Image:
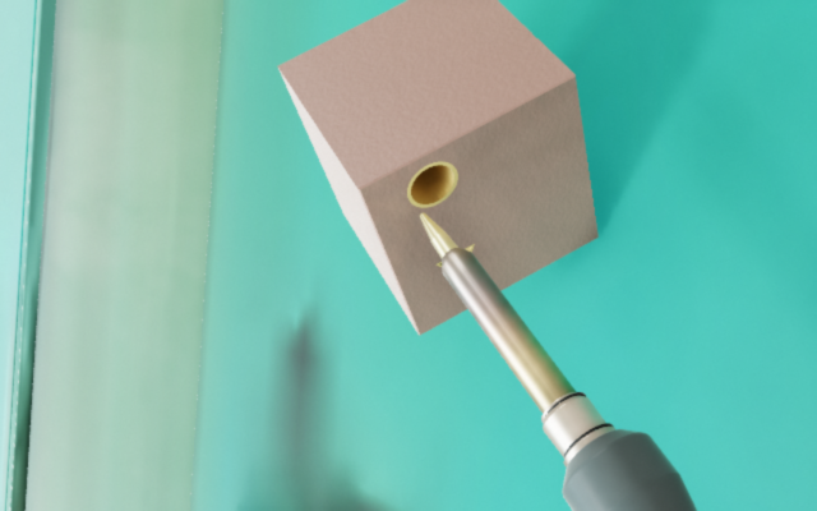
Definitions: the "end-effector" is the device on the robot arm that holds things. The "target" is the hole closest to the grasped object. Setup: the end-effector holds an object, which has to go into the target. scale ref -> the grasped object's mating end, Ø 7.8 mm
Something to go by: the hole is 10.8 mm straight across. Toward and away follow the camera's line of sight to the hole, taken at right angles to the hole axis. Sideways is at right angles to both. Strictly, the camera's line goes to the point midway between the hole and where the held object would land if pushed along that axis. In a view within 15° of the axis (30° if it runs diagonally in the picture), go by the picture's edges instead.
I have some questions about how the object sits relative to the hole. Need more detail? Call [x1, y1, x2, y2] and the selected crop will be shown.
[350, 130, 520, 300]
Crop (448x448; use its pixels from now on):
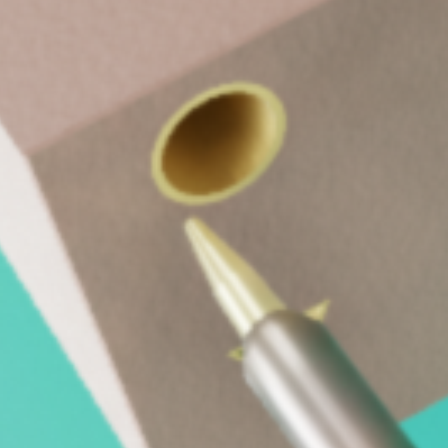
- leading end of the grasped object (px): (188, 220)
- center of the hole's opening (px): (219, 144)
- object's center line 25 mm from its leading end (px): (340, 428)
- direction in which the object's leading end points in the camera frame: [-0.48, -0.69, 0.55]
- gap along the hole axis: 3.4 mm
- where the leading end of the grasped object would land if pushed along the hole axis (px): (171, 196)
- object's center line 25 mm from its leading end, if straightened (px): (324, 411)
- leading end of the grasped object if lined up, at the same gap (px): (236, 168)

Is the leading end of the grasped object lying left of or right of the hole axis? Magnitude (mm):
left, 5.9 mm

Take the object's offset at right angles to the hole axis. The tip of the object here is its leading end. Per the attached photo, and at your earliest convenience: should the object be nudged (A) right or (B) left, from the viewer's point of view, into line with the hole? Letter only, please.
A

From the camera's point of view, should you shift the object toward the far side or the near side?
The near side

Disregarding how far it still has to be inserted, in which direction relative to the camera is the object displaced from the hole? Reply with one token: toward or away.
away

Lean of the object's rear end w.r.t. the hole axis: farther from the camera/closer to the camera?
farther
